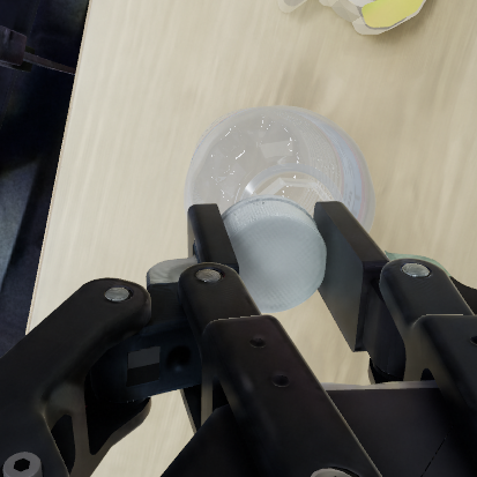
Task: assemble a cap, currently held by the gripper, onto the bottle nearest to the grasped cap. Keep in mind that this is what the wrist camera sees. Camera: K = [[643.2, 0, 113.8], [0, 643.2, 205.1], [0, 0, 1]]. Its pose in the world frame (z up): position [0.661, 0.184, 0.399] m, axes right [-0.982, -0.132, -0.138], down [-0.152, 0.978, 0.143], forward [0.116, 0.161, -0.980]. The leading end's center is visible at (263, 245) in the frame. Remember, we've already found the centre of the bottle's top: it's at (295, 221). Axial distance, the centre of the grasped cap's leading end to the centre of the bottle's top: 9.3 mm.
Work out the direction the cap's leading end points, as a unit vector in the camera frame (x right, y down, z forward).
[0.02, -0.37, 0.93]

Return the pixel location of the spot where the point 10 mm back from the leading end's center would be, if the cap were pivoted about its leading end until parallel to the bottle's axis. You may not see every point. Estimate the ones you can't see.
(266, 253)

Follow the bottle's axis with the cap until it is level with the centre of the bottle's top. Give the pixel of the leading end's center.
(260, 238)

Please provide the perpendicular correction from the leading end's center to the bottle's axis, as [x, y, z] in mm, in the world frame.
[-8.7, -6.2, 0.0]

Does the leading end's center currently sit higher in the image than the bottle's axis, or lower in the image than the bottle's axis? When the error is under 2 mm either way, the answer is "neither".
Lower

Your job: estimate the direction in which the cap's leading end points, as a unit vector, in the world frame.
[0.14, -0.21, -0.97]

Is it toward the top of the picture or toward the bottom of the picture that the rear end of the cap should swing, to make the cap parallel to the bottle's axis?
Up

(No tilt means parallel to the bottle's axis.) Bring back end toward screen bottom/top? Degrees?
Toward screen top, 13°

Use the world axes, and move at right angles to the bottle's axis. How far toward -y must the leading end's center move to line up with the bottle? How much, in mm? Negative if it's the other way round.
6

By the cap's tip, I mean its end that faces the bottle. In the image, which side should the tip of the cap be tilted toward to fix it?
Right

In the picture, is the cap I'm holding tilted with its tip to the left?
Yes
